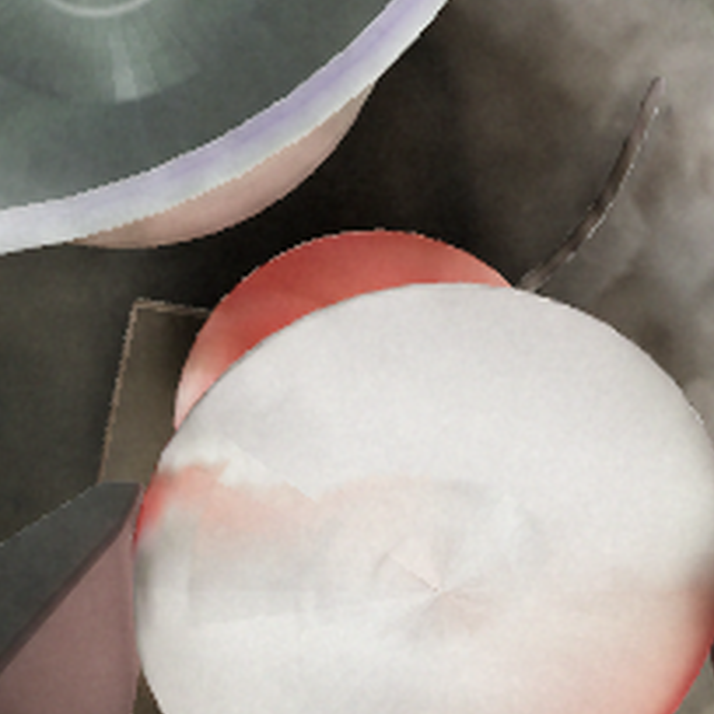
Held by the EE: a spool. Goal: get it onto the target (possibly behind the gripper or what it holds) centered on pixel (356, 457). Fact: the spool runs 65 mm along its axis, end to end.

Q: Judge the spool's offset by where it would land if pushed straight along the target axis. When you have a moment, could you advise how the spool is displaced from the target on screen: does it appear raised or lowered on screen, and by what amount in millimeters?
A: Raised, 7 mm
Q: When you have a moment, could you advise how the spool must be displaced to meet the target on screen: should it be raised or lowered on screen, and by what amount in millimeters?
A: Lowered, 7 mm
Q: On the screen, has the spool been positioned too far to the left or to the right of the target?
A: It has been positioned too far to the right.
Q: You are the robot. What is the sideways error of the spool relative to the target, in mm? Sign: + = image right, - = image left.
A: +1 mm
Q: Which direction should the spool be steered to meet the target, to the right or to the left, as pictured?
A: It should be steered to the left.
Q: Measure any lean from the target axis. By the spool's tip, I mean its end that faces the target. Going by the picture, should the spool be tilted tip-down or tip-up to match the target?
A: tip-down
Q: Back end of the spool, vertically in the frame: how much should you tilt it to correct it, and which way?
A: 5°, up
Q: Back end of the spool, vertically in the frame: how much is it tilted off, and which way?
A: 5°, down
